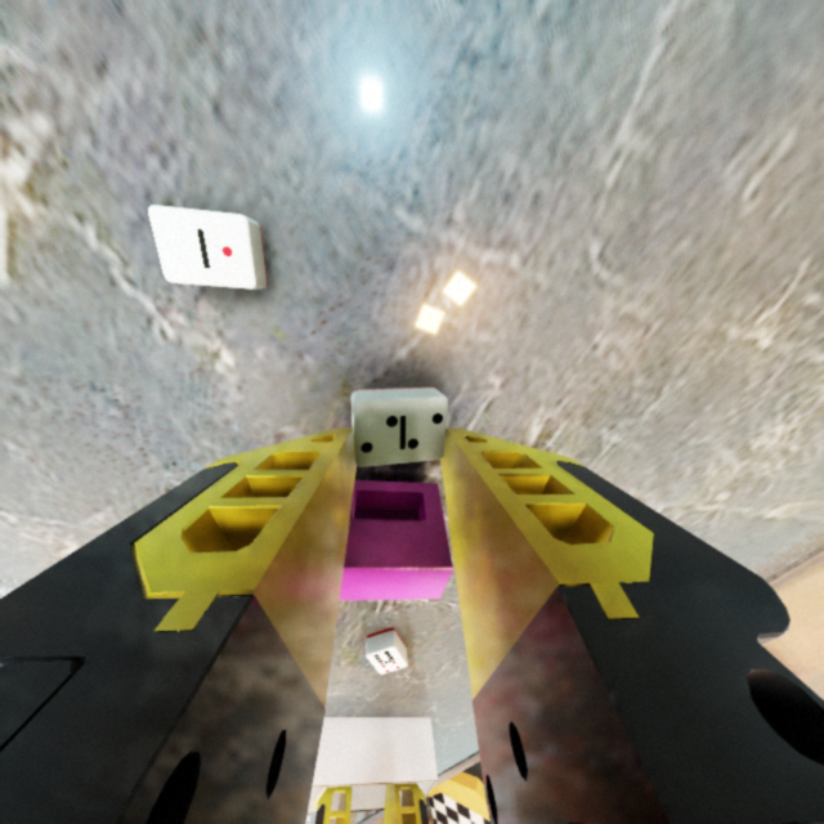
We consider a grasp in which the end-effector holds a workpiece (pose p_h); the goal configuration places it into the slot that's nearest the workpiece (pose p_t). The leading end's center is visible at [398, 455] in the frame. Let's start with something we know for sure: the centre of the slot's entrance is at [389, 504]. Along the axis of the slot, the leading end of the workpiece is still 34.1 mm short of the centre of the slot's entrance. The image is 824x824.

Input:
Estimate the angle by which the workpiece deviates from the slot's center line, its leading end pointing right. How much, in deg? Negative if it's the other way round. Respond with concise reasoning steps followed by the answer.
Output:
Leading end at [398, 455]
20 mm back along its center line: [398, 398]
If it were straight, that would be at [406, 407]
The difference has a component of 8.9 px left
At about 3.28 px/mm, that's 8.9 / 3.28 = 2.7 mm
Its rear end leans asin(2.7 / 20) = 8° that way, so its leading end points right
So: 8

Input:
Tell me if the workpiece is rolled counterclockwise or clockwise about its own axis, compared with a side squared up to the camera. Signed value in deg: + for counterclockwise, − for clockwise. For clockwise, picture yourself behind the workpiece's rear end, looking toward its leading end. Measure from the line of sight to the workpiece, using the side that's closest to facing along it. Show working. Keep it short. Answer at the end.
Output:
Across its leading end, its midline runs from [354, 459] to [438, 451]
Square to the camera, that would run from [355, 455] to [440, 455]
So it's rolled about 12° counterclockwise
So: 12

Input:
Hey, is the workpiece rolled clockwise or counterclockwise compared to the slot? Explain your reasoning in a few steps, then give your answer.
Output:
Across its leading end, its midline runs from [354, 459] to [438, 451]
Matched to the slot, that would run from [354, 456] to [440, 454]
So it's rolled about 8° counterclockwise
So: counterclockwise

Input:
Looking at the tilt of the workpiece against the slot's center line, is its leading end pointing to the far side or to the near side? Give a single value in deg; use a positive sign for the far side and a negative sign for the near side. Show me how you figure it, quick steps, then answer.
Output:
If it were straight, the workpiece would be seen about 46° from end-on
It's seen about 63° from end-on
Its rear end leans 63 - 46 = 17° to the far side, so its leading end points to the near side
So: -17

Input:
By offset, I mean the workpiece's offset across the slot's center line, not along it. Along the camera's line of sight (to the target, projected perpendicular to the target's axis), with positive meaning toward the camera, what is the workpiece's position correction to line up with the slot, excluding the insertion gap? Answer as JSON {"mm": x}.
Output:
{"mm": -5.0}

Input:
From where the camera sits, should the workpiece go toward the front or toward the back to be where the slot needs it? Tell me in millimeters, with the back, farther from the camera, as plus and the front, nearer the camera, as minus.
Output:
+5.0 mm

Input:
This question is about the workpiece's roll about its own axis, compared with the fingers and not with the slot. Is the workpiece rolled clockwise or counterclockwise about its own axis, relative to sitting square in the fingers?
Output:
counterclockwise

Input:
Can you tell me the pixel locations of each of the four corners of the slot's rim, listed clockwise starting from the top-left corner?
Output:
[355, 489], [423, 492], [426, 520], [352, 518]

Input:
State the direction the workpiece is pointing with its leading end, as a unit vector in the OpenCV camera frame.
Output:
[-0.03, 0.95, 0.32]

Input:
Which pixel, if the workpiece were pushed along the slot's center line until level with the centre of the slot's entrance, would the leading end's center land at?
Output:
[388, 515]
